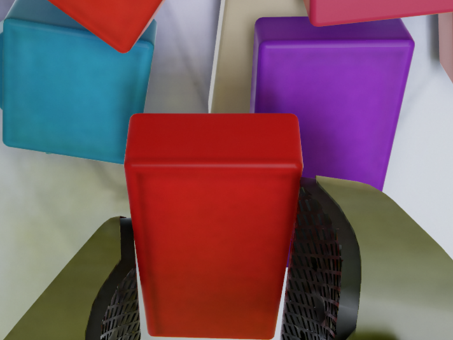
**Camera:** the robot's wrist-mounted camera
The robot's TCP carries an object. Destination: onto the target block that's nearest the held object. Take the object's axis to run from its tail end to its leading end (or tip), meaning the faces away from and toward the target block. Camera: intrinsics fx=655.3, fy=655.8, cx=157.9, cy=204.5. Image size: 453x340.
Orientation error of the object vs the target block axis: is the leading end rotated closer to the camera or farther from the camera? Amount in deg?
12° closer

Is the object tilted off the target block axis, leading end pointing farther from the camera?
no

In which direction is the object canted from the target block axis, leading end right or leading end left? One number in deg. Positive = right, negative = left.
3

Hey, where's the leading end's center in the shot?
[211, 216]

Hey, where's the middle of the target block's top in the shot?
[319, 170]

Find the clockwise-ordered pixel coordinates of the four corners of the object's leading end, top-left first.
[129, 110], [299, 110], [271, 294], [151, 291]

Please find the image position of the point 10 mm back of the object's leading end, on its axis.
[211, 256]

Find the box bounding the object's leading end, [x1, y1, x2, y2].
[129, 110, 299, 294]

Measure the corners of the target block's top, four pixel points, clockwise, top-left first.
[257, 41], [419, 39], [367, 271], [243, 270]

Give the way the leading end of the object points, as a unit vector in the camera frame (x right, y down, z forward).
[0.06, -0.78, 0.63]

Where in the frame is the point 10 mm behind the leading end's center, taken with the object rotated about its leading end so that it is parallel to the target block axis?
[212, 249]

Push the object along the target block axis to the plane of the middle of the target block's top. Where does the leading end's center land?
[211, 183]

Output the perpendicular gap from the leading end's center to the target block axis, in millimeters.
23.5
